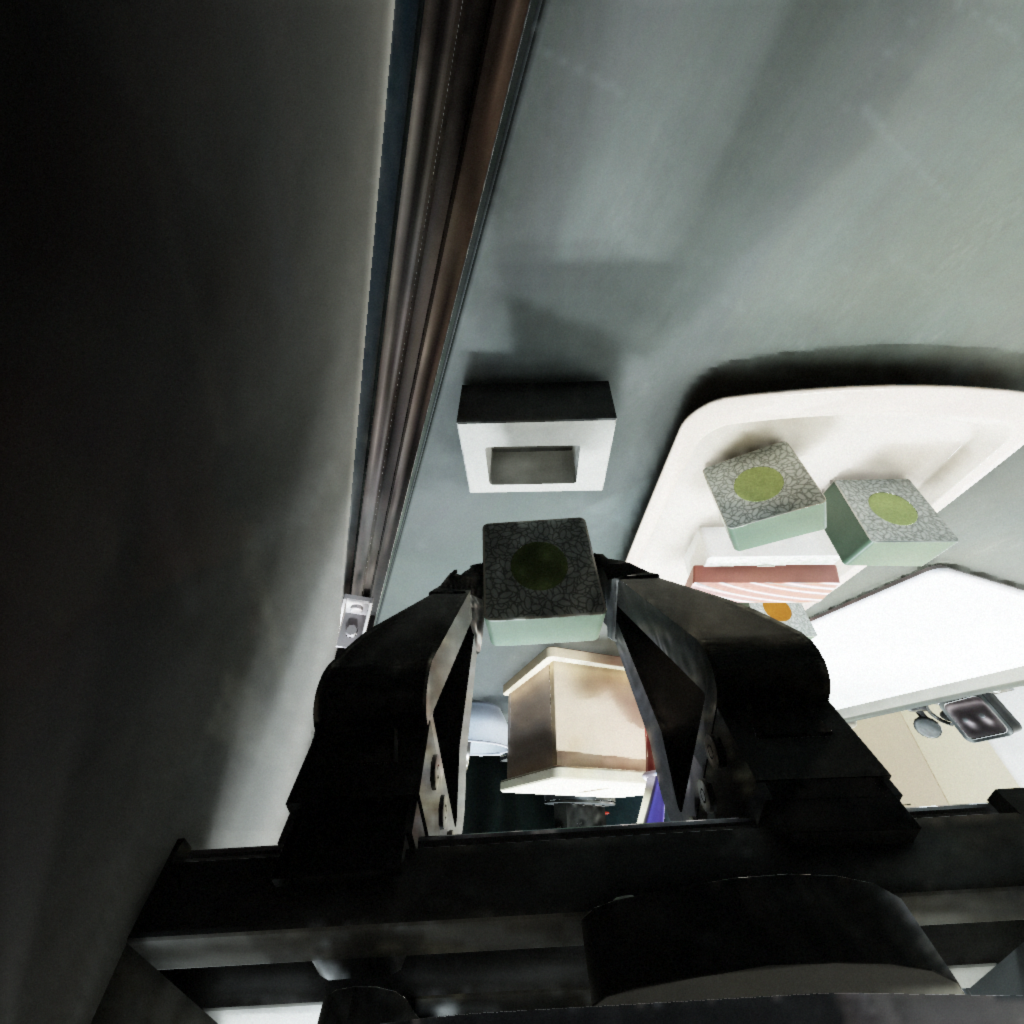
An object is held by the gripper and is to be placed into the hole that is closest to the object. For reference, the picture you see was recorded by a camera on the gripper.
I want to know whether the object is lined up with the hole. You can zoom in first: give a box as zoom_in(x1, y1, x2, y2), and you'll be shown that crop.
zoom_in(360, 380, 700, 720)
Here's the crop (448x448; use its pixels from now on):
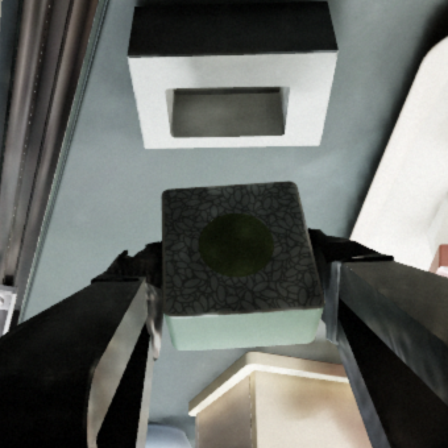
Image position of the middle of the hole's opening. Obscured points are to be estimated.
[227, 113]
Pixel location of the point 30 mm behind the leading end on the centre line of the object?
[238, 303]
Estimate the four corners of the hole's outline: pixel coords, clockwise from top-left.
[164, 88], [290, 85], [284, 136], [170, 138]
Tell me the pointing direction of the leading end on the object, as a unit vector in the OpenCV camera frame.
[-0.04, -0.79, 0.62]
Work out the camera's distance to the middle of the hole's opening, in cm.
17.3 cm
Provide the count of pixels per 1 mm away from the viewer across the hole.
2.2
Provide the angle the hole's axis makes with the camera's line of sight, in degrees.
45 degrees
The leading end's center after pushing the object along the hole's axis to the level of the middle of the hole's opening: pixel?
[227, 118]
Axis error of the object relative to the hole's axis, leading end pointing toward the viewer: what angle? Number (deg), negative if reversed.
0
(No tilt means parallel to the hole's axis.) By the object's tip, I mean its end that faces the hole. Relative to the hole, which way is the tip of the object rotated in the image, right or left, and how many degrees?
Left, 3 degrees
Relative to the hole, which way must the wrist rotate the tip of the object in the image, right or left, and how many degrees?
Right, 3 degrees
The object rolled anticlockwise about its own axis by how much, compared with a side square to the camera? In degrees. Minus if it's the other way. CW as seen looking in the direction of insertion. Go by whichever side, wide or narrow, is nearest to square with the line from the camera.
-2
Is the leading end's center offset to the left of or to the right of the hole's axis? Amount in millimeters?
left, 0.1 mm
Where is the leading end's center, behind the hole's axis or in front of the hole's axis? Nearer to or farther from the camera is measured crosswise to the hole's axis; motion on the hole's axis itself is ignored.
behind
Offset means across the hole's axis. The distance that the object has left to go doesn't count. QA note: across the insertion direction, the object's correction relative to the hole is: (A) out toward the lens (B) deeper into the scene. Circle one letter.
A
